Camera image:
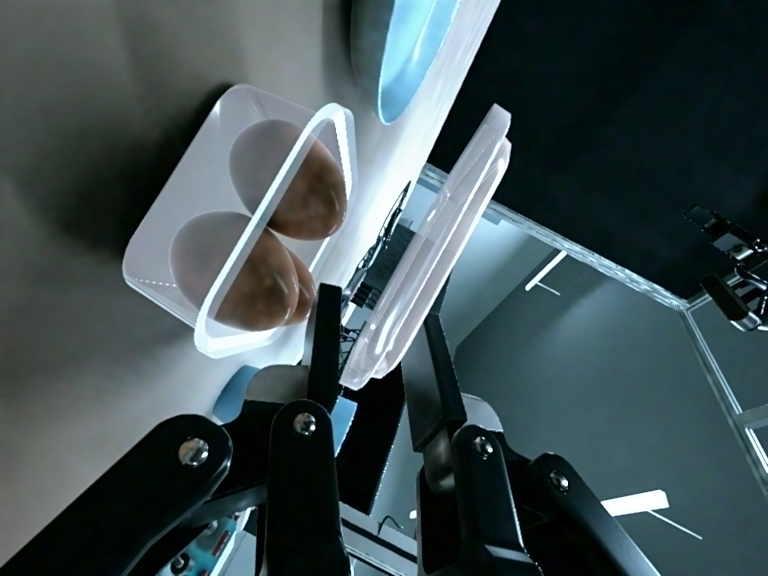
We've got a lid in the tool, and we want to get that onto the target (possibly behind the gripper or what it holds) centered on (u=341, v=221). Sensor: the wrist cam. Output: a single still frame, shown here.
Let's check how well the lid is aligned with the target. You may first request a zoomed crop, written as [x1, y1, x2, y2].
[220, 10, 610, 400]
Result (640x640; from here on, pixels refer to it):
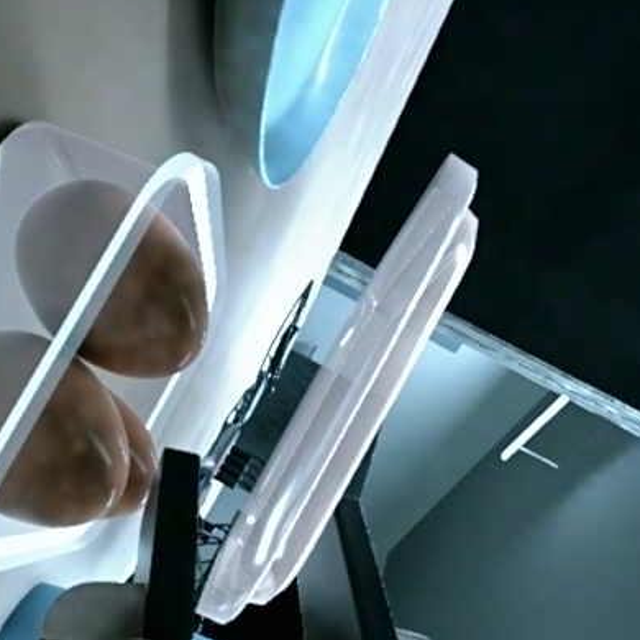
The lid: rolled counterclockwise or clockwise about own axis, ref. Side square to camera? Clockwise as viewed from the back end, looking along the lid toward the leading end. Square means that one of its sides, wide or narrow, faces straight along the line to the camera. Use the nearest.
clockwise
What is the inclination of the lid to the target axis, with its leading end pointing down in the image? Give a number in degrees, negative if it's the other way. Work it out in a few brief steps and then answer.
Leading end at (304, 403)
10 mm back along its center line: (338, 422)
If it were straight, that would be at (339, 421)
The difference has a component of 1.0 px down in the image
At about 3.92 px/mm, that's 1.0 / 3.92 = 0.3 mm
Its back end leans asin(0.3 / 10) = 2° that way, so its leading end points up in the image
Answer: -2
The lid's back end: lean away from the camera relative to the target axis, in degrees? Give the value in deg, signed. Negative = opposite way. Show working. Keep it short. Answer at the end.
If it were straight, the lid would be seen about 91° from end-on
It's seen about 92° from end-on
Its back end leans 92 - 91 = 1° away from the camera, so its leading end points towards the camera
Answer: 1
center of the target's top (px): (199, 346)
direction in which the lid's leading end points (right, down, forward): [-0.87, -0.48, -0.02]
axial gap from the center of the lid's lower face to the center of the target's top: 30.1 mm
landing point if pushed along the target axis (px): (200, 348)
